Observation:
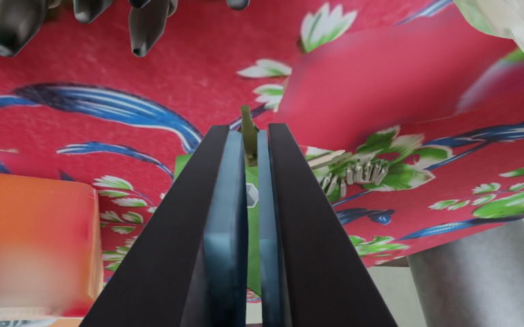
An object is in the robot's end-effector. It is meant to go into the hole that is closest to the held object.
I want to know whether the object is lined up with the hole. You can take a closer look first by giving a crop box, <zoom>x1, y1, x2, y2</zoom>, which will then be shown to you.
<zoom>180, 80, 340, 240</zoom>
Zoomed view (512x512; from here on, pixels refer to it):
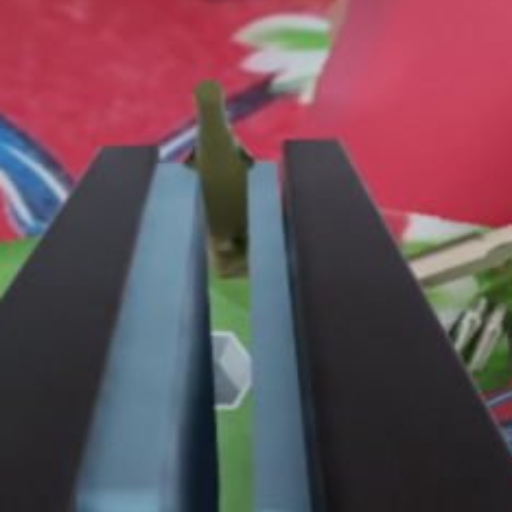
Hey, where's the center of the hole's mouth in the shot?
[207, 369]
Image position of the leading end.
[234, 260]
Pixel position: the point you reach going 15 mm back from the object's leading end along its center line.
[220, 171]
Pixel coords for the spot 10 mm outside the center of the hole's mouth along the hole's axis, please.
[214, 350]
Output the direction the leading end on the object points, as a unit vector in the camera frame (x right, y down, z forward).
[0.04, 0.40, 0.91]
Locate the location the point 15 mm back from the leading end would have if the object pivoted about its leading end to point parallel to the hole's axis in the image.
[256, 194]
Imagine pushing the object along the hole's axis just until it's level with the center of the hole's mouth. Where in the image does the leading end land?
[206, 344]
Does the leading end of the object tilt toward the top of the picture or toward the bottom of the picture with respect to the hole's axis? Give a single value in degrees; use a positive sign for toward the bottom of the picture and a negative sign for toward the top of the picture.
6.6
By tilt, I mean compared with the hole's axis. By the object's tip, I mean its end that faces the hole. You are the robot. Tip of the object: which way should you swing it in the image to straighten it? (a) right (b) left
b
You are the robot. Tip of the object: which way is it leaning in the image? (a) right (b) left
a
